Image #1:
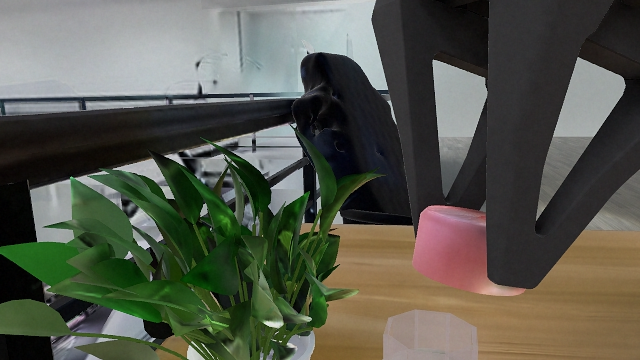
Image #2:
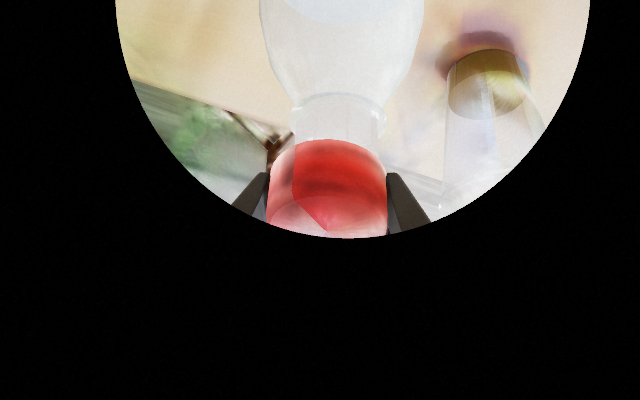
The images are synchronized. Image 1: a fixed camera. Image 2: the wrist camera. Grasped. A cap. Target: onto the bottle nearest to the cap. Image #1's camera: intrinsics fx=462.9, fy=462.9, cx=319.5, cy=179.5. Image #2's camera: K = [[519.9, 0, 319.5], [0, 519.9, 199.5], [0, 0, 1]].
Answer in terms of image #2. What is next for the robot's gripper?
Tilt the cap's tail end 10 degrees away from the camera, pivoting on its leading end. Shift the cap 2.2 mm right and 13.5 mm away from the camera. Then push it straight on.
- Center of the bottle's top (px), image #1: (430, 330)
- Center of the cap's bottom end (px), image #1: (466, 274)
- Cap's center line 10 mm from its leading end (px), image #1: (473, 241)
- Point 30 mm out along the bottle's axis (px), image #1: (432, 229)
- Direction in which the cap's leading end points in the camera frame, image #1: [-0.15, 0.98, 0.13]
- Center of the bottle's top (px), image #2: (336, 162)
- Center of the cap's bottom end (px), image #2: (328, 180)
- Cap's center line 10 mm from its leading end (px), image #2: (327, 209)
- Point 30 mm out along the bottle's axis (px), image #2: (334, 252)
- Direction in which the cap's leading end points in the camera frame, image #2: [0.03, -0.79, 0.61]
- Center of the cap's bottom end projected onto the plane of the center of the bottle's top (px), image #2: (329, 137)
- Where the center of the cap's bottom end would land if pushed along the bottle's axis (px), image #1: (465, 319)
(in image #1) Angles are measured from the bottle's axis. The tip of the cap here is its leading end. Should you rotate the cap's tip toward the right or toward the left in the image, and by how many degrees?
Toward the right, 8°
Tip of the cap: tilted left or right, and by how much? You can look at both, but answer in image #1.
Left by 8°
